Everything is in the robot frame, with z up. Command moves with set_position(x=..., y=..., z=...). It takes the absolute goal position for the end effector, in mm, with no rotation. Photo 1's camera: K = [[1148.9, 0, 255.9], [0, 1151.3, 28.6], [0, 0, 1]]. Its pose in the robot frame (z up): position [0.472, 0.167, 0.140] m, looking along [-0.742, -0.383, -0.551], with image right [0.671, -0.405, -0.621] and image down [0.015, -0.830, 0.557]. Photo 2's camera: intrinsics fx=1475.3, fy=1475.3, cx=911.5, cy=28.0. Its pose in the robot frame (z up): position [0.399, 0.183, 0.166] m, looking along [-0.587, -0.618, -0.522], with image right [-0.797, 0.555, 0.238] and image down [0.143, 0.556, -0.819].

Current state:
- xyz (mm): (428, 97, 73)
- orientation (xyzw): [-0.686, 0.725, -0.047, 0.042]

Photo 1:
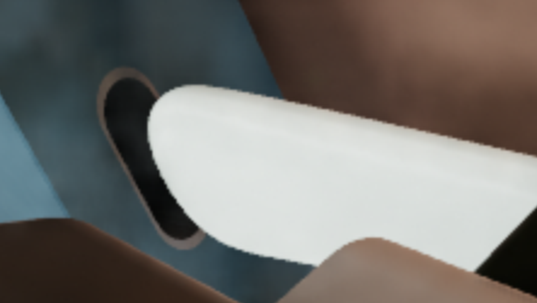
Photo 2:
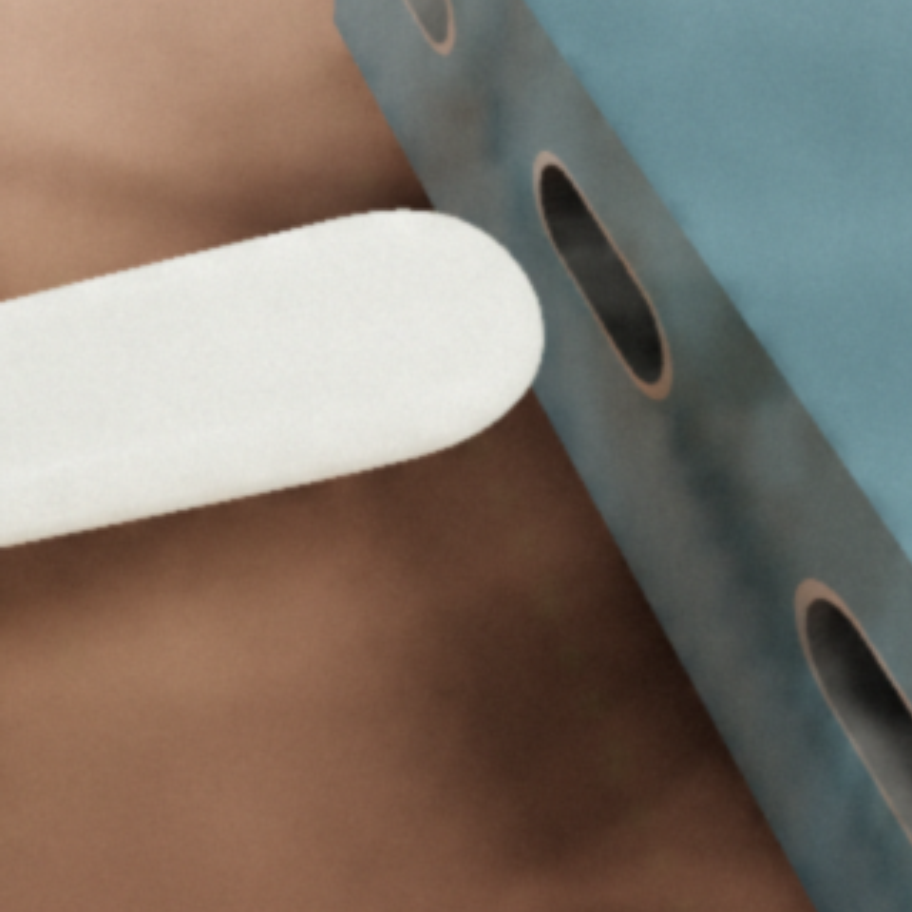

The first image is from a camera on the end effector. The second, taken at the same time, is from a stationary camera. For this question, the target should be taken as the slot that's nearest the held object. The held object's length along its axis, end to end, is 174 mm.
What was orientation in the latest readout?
[-0.686, 0.725, -0.047, 0.042]
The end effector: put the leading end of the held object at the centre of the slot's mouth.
set_position(x=420, y=93, z=70)
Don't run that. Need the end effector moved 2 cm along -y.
set_position(x=428, y=77, z=73)
